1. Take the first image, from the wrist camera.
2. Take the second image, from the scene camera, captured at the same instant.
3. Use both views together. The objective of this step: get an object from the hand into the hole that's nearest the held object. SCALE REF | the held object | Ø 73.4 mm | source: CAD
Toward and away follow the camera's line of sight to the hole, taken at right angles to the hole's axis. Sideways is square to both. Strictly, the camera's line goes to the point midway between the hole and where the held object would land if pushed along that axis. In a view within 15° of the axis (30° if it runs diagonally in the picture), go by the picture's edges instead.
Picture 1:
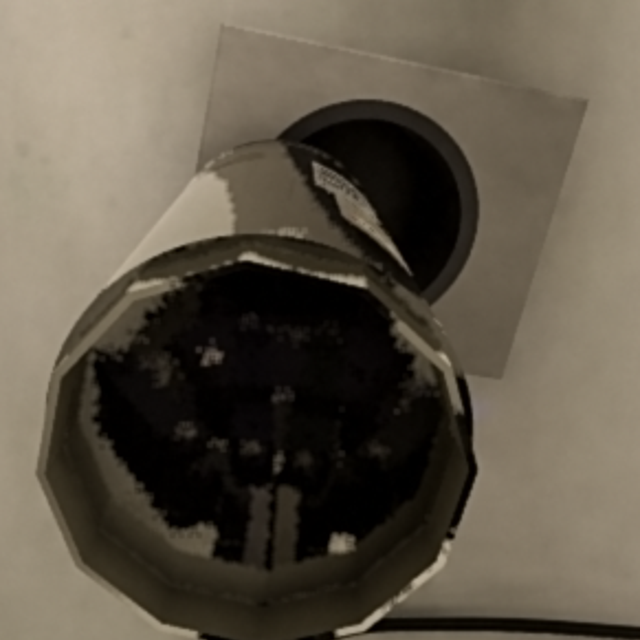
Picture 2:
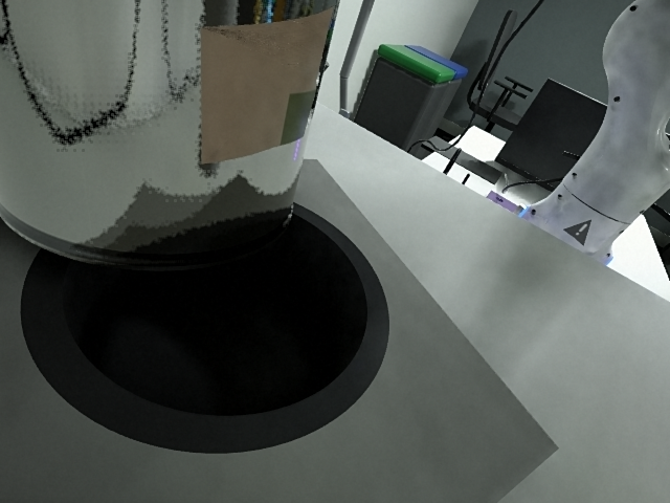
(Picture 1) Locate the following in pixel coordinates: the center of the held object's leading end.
x=274, y=242
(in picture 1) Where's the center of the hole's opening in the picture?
x=361, y=221
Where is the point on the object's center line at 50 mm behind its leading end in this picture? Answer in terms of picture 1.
x=269, y=291
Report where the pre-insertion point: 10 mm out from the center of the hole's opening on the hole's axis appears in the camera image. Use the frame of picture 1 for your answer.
x=367, y=228
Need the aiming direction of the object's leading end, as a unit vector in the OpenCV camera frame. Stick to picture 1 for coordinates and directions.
[0.03, -0.24, 0.97]
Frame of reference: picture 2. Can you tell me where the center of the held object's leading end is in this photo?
x=165, y=188
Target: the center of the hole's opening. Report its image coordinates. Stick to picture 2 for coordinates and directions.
x=236, y=275
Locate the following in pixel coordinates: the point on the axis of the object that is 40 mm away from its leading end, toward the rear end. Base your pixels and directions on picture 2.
x=166, y=31
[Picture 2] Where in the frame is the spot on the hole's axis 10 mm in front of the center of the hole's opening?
x=242, y=247
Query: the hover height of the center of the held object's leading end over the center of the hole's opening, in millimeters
6.6 mm
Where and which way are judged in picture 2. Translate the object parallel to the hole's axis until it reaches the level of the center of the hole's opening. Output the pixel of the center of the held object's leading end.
x=164, y=206
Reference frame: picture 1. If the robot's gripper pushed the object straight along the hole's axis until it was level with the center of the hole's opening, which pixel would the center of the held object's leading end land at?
x=272, y=237
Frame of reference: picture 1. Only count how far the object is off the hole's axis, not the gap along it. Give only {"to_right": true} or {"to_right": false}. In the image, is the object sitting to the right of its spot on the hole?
{"to_right": false}
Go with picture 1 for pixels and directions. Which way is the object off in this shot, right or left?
It's off to the left.
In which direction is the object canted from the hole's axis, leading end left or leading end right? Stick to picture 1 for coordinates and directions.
Right
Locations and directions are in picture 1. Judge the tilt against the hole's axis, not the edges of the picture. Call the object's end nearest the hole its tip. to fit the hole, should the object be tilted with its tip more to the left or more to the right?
left
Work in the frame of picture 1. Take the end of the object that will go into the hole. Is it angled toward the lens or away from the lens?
Away from the lens
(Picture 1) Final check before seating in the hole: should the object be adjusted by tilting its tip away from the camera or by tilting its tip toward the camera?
It should be adjusted by tilting its tip 3° toward the camera.
